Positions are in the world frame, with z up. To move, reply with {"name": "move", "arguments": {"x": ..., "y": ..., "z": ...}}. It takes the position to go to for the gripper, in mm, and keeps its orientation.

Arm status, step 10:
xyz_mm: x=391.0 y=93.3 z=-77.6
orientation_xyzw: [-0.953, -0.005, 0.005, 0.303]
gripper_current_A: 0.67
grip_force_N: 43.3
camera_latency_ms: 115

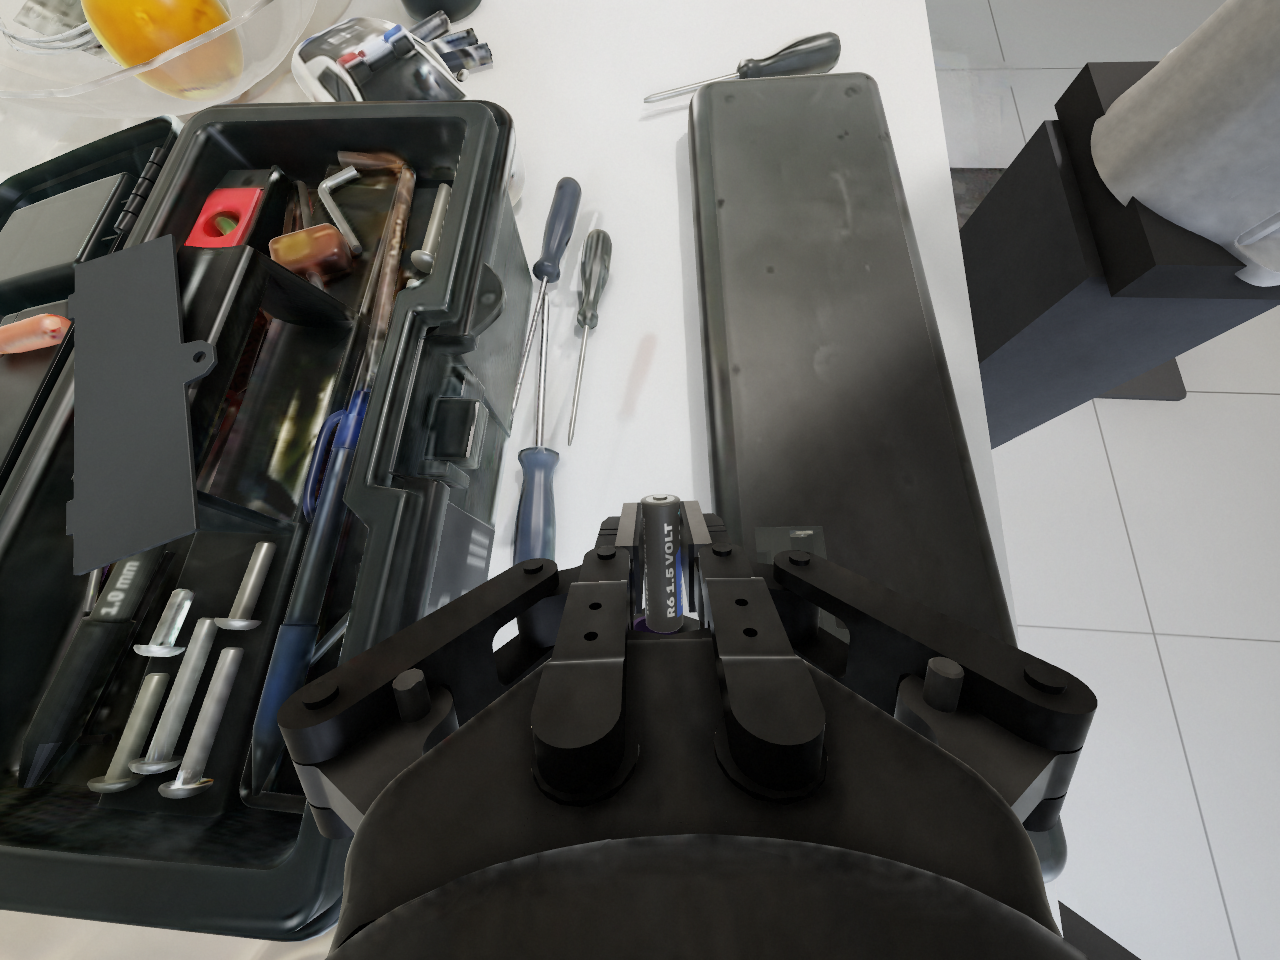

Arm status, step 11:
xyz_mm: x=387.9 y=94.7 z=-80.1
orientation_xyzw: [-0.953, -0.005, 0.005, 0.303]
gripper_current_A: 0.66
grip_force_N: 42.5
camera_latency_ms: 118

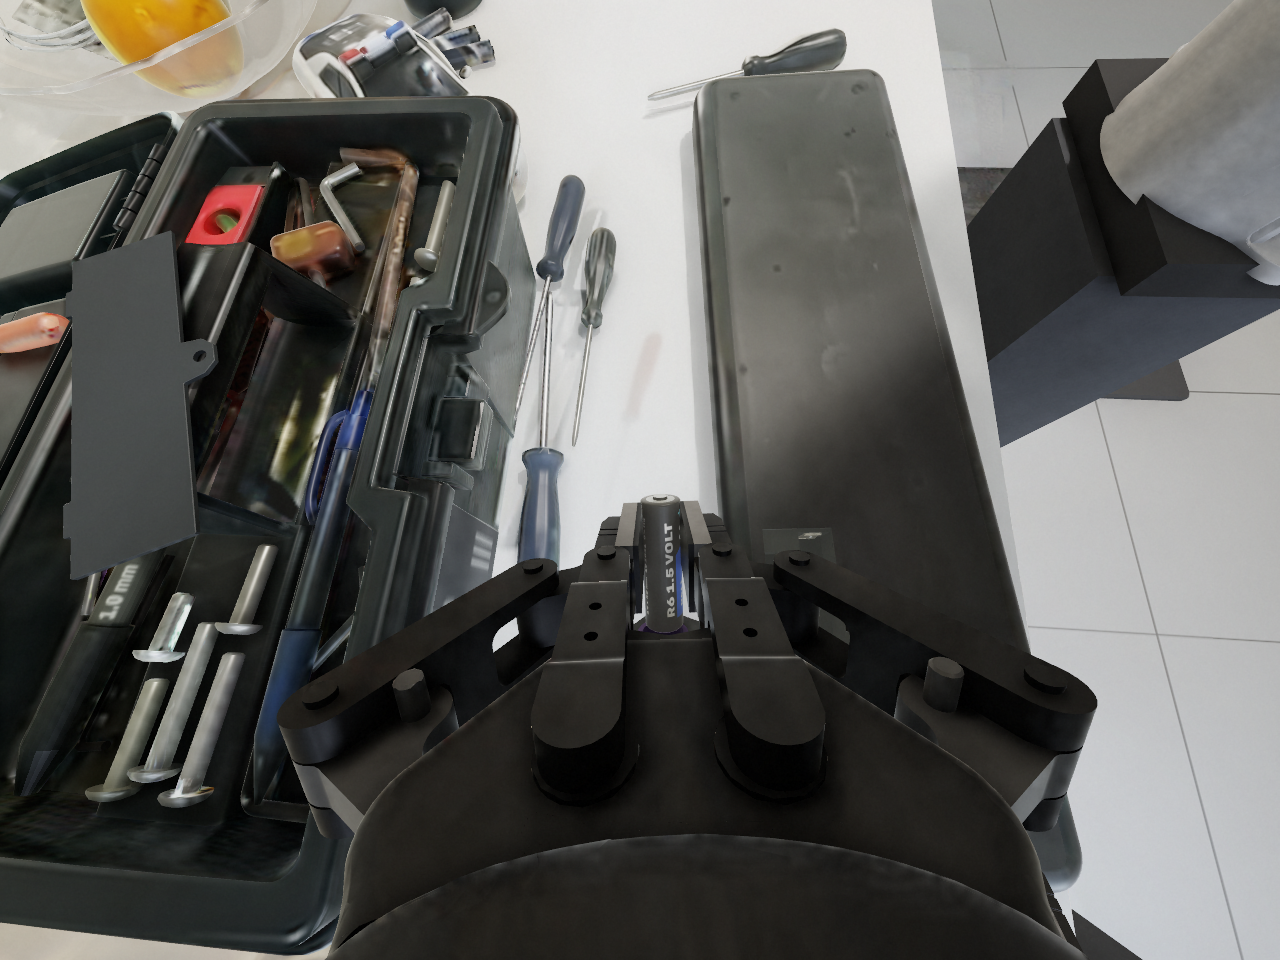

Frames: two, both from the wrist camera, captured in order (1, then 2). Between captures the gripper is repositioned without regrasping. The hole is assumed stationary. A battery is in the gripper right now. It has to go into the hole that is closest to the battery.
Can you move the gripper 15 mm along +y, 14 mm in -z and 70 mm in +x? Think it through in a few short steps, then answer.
Now at x=387.9 y=94.7 z=-80.1
Move by x=70.0 y=15.0 z=-14.0
x: 387.9 + 70.0 = 457.9
y: 94.7 + 15.0 = 109.7
z: -80.1 - 14.0 = -94.1
Final answer: {"name": "move", "arguments": {"x": 457.9, "y": 109.7, "z": -94.1}}
